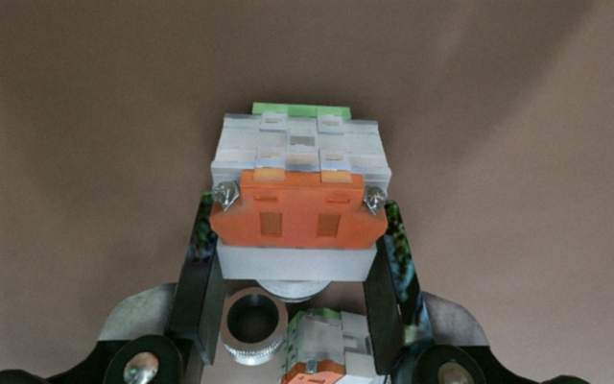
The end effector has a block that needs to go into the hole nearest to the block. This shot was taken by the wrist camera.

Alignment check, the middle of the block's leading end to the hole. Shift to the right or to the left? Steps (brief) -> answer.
Leading end at (292, 273), hole at (253, 317)
Gap along the axis ≈ 37.5 mm
Pushed straight in, it lands at (289, 325)
Its miss has a component of 36.2 px to the right
Scale that way ≈ 2.45 px/mm
Offset = 36.2 / 2.45 = 14.8 mm
=> left

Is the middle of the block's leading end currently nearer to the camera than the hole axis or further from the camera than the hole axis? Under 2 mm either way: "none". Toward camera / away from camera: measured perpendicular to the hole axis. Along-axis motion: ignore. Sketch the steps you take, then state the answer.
Leading end at (292, 273), hole at (253, 317)
Gap along the axis ≈ 37.5 mm
Pushed straight in, it lands at (289, 325)
Its miss has a component of 10.0 px nearer to the camera
Scale that way ≈ 2.35 px/mm
Offset = 10.0 / 2.35 = 4.3 mm
=> nearer

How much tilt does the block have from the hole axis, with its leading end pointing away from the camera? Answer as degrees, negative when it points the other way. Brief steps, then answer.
Leading end at (292, 273)
50 mm back along its center line: (301, 158)
If it were straight, that would be at (300, 149)
The difference has a component of 8.5 px nearer to the camera
At about 2.68 px/mm, that's 8.5 / 2.68 = 3.2 mm
Its rear end leans asin(3.2 / 50) = 4° that way, so its leading end points further from the camera
=> +4

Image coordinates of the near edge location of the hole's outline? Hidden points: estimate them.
(252, 343)

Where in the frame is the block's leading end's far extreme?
(290, 246)

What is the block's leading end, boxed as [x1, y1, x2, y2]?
[260, 246, 324, 303]

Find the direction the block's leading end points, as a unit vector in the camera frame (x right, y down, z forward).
[-0.07, 0.69, 0.72]

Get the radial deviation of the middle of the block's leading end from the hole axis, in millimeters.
15.3
